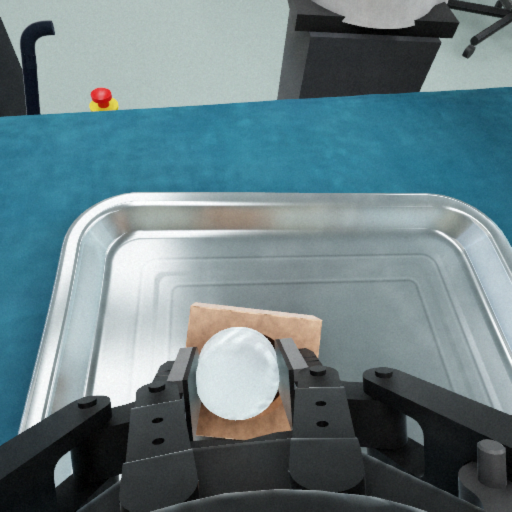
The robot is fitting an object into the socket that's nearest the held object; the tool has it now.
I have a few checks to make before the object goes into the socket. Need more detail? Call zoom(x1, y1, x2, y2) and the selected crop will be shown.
zoom(140, 270, 320, 450)
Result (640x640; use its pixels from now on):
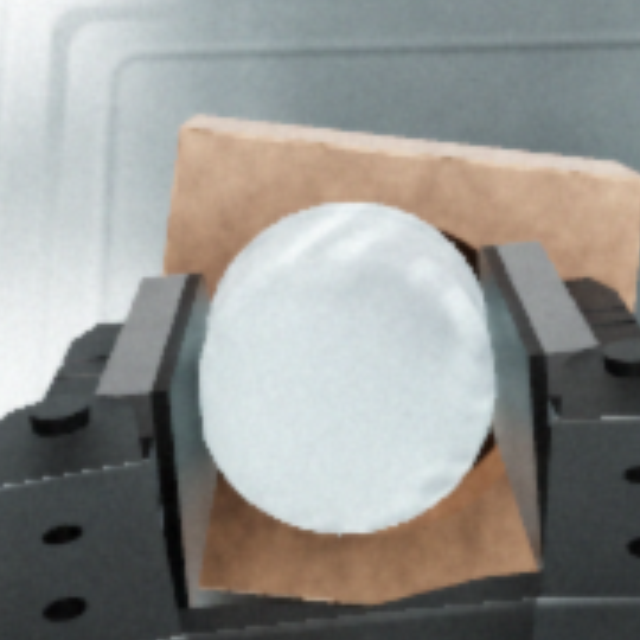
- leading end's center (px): (348, 336)
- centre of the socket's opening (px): (383, 374)
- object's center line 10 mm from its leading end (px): (350, 370)
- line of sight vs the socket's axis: 14°
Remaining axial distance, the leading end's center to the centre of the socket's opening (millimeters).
Hard to tell from nearly end-on: probably 0 to 13 mm. A side view would help.
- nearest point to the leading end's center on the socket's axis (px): (384, 386)
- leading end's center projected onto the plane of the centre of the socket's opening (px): (348, 326)
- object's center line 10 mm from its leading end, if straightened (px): (348, 357)
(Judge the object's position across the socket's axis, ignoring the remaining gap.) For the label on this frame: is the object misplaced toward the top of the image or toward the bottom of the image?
Top
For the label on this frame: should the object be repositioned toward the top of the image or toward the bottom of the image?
Bottom
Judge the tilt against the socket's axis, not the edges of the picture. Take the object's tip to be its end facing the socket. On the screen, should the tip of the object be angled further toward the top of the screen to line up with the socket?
No
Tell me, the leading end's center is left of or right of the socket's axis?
left
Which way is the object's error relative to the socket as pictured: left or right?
Left
